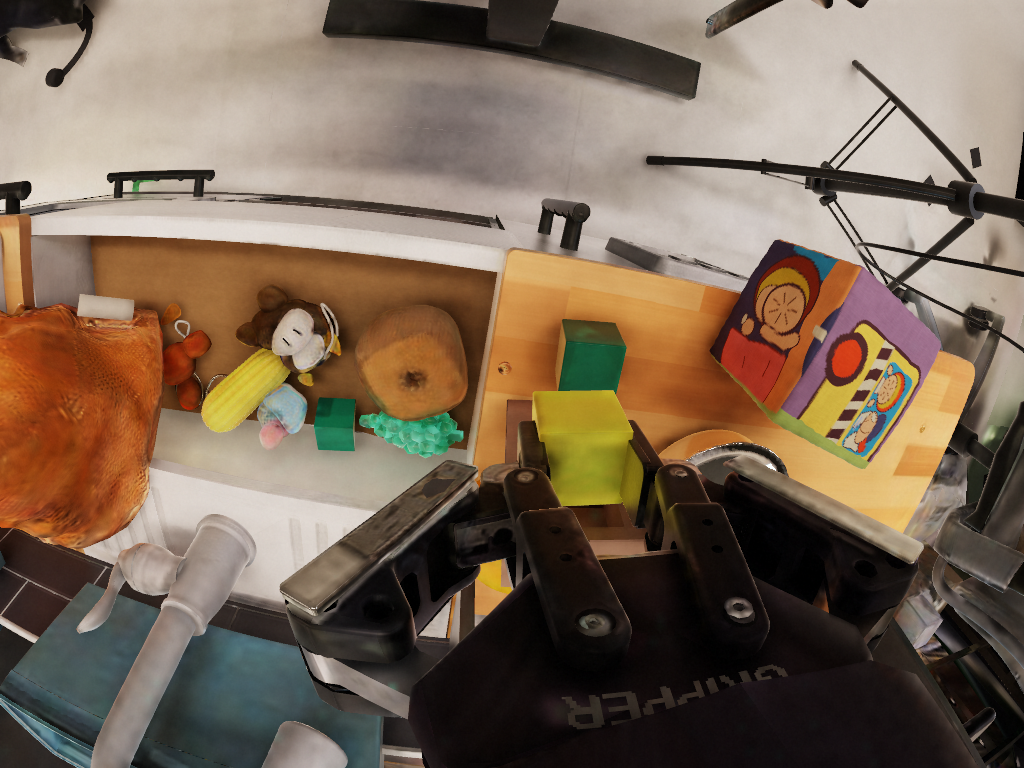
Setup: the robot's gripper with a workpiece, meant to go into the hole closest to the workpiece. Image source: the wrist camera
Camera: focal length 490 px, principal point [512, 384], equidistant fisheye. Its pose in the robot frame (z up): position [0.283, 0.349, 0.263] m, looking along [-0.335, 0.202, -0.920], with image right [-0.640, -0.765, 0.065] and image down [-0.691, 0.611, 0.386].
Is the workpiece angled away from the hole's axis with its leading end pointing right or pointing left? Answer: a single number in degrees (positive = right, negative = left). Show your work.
Leading end at [574, 480]
20 mm back along its center line: [578, 434]
If it were straight, that would be at [579, 432]
The difference has a component of 1.1 px left
At about 2.91 px/mm, that's 1.1 / 2.91 = 0.4 mm
Its rear end leans asin(0.4 / 20) = 1° that way, so its leading end points right
Answer: 1
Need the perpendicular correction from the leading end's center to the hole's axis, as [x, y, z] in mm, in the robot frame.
[0.2, 0.2, -0.1]
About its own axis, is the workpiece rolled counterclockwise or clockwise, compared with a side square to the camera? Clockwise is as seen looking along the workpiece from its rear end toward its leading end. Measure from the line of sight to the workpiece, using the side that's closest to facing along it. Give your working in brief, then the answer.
Across its leading end, its midline runs from [533, 481] to [613, 479]
Square to the camera, that would run from [533, 477] to [614, 484]
So it's rolled about 11° counterclockwise
Answer: Counterclockwise
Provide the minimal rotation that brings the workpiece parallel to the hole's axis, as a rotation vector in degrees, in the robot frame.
[2, 2, -2]
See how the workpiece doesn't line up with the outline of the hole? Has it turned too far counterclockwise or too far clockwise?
counterclockwise
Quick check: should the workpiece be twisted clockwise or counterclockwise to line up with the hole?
clockwise
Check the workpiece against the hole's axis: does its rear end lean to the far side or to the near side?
Near side
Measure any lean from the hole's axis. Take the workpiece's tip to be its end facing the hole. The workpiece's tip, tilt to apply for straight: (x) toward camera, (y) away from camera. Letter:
x
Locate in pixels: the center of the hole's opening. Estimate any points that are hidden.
[571, 498]
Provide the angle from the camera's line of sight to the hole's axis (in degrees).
55 deg
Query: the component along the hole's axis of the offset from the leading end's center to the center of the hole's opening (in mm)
8.1 mm
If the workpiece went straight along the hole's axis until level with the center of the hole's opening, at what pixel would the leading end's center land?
[571, 498]
